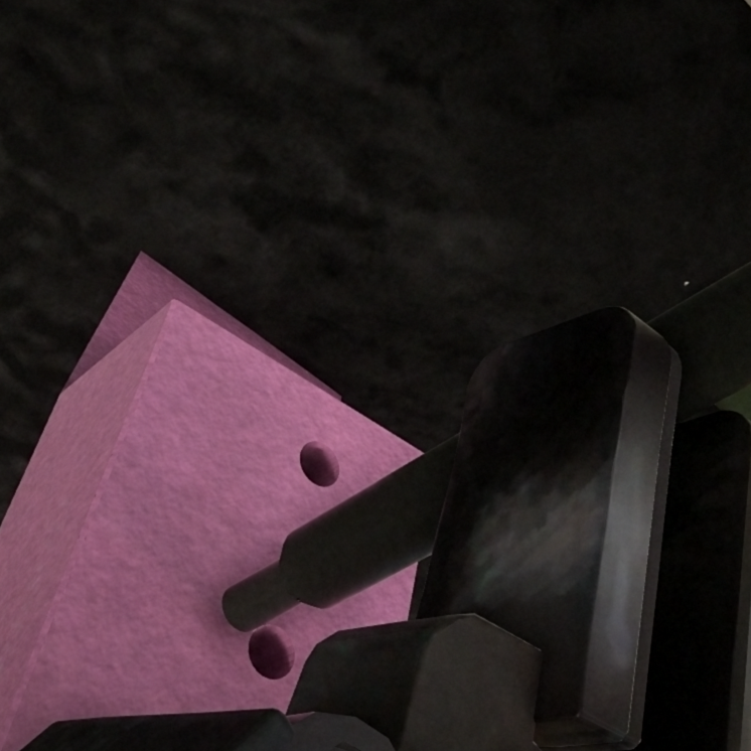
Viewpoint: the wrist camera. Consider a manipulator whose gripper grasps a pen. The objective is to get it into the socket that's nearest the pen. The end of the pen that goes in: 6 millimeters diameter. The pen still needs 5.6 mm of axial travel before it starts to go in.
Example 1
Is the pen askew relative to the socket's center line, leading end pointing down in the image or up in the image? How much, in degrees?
down, 2 degrees
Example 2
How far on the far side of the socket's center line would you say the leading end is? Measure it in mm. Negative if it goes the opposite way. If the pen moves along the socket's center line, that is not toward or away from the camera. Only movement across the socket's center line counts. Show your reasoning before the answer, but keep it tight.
Leading end at (241, 608), socket at (271, 651)
Gap along the axis ≈ 5.6 mm
Pushed straight in, it lands at (216, 621)
Its miss has a component of 38.3 px closer to the camera
Scale that way ≈ 6.69 px/mm
Offset = 38.3 / 6.69 = 5.7 mm
Answer: -5.7
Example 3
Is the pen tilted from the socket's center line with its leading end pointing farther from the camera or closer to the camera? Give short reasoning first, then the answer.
Leading end at (241, 608)
50 mm back along its center line: (558, 431)
If it were straight, that would be at (528, 460)
The difference has a component of 43.9 px farther from the camera
At about 6.09 px/mm, that's 43.9 / 6.09 = 7.2 mm
Its tail end leans asin(7.2 / 50) = 8° that way, so its leading end points closer to the camera
Answer: closer
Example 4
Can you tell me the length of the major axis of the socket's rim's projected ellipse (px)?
56 px
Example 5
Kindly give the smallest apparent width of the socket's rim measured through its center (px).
46 px
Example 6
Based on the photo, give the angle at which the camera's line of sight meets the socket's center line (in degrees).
37 degrees
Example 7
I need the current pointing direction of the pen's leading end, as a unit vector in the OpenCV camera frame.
[-0.75, 0.47, 0.46]
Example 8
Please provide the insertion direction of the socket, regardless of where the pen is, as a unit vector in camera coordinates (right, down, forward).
[-0.69, 0.42, 0.59]
